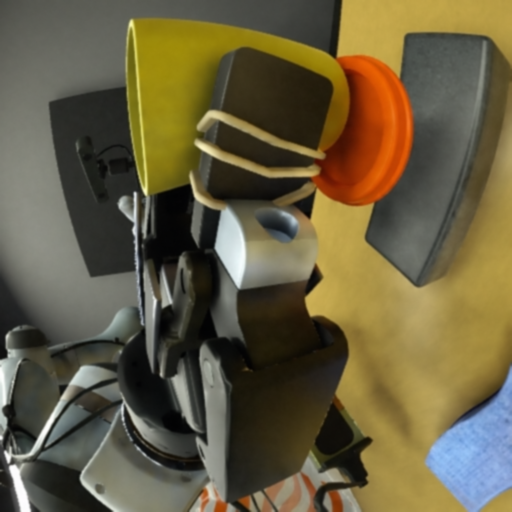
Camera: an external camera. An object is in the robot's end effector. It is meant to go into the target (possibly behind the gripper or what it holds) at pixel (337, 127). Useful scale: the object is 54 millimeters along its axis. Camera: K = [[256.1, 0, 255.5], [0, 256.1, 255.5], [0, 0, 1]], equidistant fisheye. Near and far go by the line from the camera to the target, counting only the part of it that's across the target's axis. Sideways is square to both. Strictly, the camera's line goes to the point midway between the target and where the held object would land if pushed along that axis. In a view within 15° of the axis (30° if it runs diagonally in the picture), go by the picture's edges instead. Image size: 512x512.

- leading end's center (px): [308, 101]
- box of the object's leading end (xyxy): [277, 49, 351, 154]
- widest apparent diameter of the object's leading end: 105 px
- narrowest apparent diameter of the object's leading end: 73 px
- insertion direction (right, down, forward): [0.94, -0.15, 0.31]
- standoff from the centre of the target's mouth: 6.8 mm
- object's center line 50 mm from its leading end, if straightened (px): [146, 99]
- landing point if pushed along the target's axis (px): [325, 104]

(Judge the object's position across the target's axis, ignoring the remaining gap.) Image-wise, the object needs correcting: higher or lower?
Lower

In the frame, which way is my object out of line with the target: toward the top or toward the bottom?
top

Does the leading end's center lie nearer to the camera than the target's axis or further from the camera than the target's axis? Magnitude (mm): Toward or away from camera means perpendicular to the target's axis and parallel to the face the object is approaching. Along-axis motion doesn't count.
further, 7.7 mm

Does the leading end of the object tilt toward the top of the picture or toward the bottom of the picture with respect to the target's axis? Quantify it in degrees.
up, 2°

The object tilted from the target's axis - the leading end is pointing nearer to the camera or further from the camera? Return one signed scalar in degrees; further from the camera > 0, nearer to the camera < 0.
10

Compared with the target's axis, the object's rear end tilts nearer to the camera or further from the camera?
nearer
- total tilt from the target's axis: 10°
